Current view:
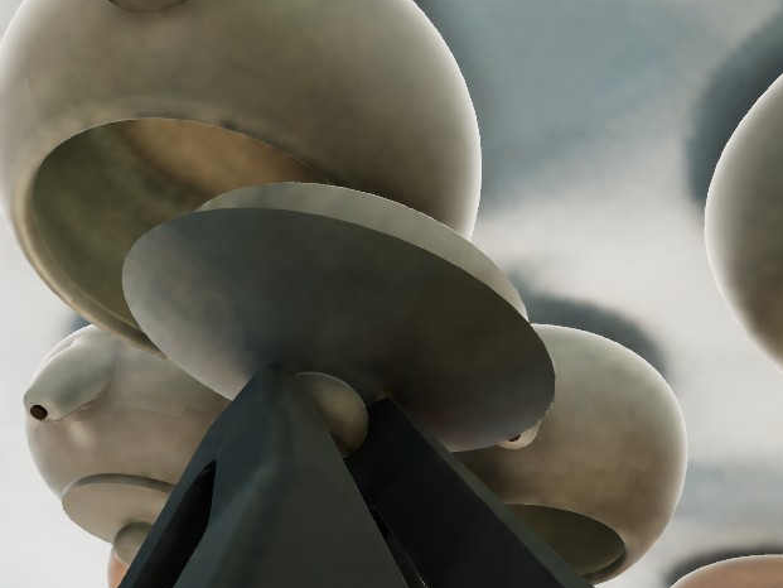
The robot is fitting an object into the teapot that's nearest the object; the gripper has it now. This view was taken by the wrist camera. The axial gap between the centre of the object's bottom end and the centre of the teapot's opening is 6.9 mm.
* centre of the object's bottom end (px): [351, 307]
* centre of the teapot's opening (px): [207, 267]
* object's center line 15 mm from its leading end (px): [320, 401]
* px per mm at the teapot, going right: 6.8
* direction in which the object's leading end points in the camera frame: [0.22, -0.81, 0.55]
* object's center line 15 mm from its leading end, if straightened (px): [331, 395]
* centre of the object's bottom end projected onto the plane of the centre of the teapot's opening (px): [358, 272]
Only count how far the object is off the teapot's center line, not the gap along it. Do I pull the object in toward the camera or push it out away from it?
Push it out away from the camera, 9.3 mm.
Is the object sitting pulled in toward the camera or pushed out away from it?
Pulled in toward the camera, 9.3 mm.
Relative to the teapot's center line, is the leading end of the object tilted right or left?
right
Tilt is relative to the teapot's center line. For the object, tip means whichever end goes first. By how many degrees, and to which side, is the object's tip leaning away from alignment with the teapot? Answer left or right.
3 degrees, right
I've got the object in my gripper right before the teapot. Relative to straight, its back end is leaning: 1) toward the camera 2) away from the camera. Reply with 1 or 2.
2
